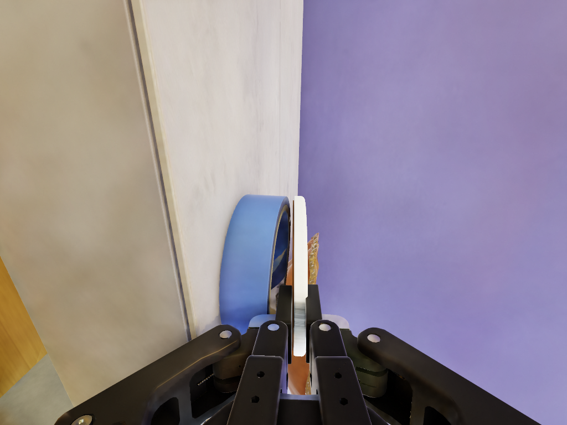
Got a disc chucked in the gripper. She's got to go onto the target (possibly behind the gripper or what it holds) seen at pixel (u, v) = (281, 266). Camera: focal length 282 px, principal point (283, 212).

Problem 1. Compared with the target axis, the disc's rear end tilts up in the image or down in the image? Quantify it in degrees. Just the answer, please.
up, 5°
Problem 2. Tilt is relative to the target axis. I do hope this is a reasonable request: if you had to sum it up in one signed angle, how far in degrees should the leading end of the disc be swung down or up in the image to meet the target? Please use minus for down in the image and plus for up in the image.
+5°
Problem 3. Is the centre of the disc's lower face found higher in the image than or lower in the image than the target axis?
lower
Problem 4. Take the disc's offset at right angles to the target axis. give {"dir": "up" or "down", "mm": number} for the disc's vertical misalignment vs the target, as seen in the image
{"dir": "down", "mm": 2.8}
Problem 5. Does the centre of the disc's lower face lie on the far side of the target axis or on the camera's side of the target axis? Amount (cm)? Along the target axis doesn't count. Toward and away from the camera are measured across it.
Unclear from this view: somewhere between 1.00 cm to the camera's side and 1.30 cm to the far side. A closer look or another angle would help.
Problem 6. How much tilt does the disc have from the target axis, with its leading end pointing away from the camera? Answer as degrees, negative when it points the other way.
-5
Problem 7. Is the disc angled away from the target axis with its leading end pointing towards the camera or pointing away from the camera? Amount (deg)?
towards, 5°
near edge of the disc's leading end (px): (292, 271)
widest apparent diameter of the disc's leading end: 159 px
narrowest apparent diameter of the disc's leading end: 1 px
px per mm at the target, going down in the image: 1.5
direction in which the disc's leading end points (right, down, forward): [-1.00, 0.00, 0.03]
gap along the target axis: 0.66 cm
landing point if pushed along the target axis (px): (283, 270)
